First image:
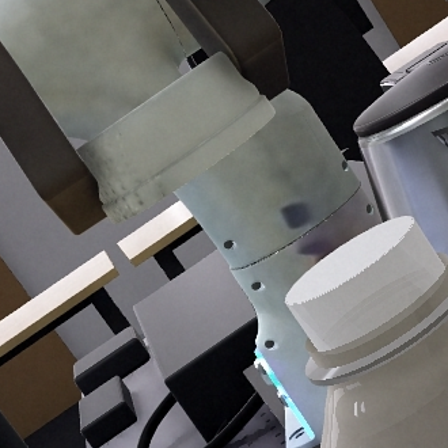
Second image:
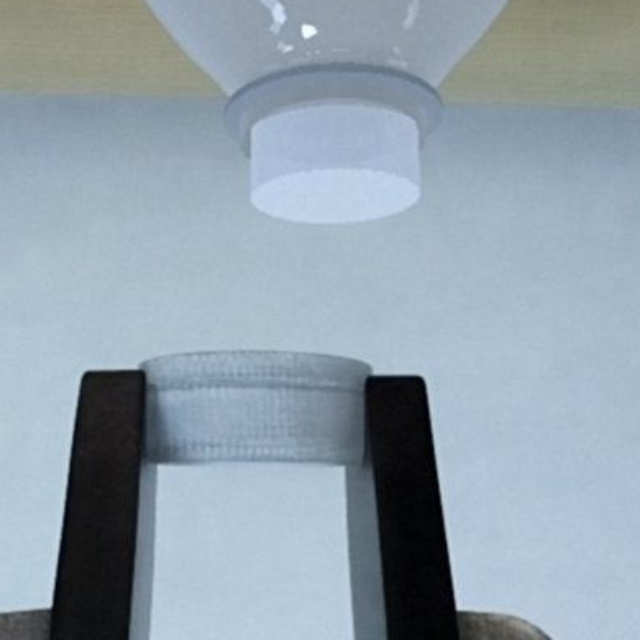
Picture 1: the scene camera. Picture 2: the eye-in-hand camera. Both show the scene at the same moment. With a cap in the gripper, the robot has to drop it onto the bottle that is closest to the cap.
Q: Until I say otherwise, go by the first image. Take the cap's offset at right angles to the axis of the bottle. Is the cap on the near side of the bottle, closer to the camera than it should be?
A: No
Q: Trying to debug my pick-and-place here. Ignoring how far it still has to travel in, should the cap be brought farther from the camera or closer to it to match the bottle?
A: Closer
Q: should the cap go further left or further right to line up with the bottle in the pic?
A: further right
